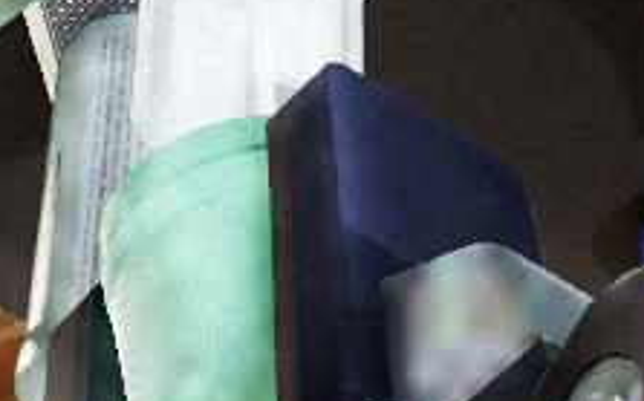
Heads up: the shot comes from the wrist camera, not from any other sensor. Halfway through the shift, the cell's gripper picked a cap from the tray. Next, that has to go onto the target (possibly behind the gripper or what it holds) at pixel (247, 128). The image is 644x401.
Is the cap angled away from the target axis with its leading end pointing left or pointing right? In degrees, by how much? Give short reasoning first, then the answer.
Leading end at [243, 213]
10 mm back along its center line: [268, 306]
If it were straight, that would be at [239, 322]
The difference has a component of 28.3 px right
At about 12.22 px/mm, that's 28.3 / 12.22 = 2.3 mm
Its rear end leans asin(2.3 / 10) = 13° that way, so its leading end points left
Final answer: Left, 13°
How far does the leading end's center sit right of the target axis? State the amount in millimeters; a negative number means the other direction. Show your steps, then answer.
Leading end at [243, 213], target at [247, 128]
Gap along the axis ≈ 8.3 mm
Pushed straight on, it lands at [246, 130]
Its miss has a component of 0.4 px left
Scale that way ≈ 11.31 px/mm
Offset = 0.4 / 11.31 = 0.0 mm
Final answer: 0.0
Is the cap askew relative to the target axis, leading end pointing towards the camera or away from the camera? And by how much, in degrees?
Away, 13°
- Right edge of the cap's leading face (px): [383, 193]
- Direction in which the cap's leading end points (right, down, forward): [-0.21, -0.67, 0.71]
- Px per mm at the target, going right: 11.3
